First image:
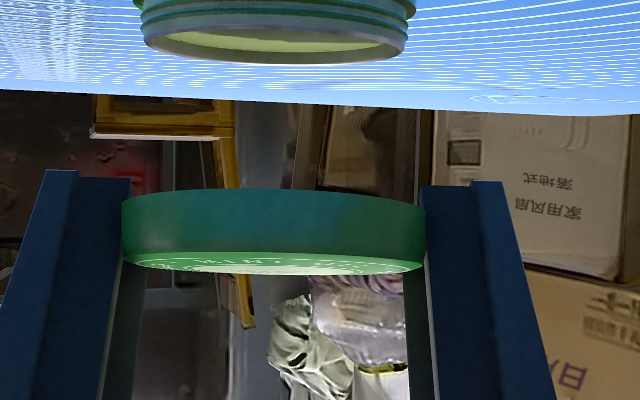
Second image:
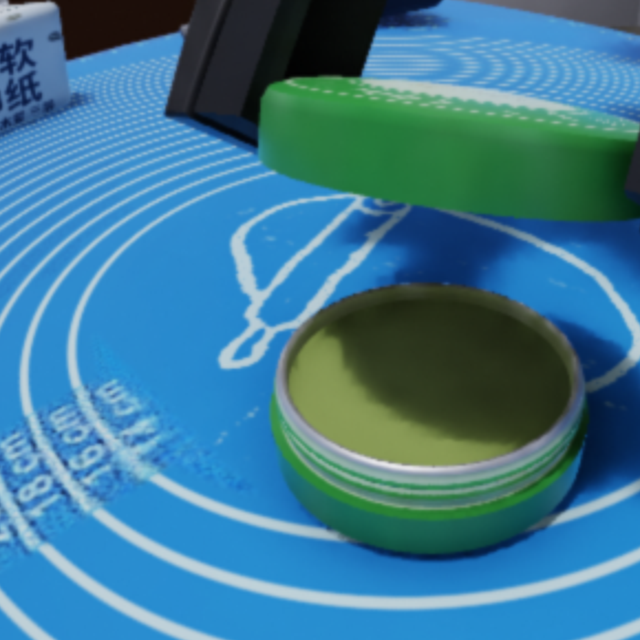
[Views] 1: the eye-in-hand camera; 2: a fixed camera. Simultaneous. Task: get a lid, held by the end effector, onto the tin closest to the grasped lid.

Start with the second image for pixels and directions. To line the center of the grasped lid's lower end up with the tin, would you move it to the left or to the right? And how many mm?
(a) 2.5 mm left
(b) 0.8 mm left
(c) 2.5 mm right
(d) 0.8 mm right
a

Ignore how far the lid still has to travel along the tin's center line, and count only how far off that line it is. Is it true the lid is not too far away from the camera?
No

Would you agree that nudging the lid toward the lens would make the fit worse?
No

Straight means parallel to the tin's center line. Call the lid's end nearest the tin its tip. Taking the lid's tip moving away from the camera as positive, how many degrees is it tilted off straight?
-11.3°

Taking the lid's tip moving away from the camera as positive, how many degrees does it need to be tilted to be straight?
11.3°

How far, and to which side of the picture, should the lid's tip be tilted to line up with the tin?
4.8° to the right
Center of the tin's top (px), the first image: (275, 50)
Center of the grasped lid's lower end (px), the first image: (275, 212)
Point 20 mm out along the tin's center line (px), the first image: (272, 176)
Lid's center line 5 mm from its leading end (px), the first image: (274, 244)
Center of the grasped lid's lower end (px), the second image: (458, 167)
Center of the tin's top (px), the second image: (430, 359)
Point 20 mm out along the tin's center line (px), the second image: (434, 221)
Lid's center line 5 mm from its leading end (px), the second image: (464, 126)
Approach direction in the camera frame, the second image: [-0.05, 0.76, 0.65]
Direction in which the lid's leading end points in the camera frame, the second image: [-0.13, 0.87, 0.48]
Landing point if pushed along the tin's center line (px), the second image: (450, 342)
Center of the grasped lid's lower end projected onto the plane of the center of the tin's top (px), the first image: (278, 46)

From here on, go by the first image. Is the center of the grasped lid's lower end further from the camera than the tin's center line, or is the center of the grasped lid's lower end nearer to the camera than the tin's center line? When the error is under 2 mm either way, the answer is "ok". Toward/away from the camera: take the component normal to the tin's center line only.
Nearer

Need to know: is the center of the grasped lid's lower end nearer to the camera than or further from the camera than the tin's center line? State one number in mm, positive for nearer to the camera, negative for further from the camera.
4.6

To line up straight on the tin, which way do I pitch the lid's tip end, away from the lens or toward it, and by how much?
Toward the lens, 12.2°

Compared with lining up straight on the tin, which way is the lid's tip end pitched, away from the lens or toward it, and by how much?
Away from the lens, 12.2°
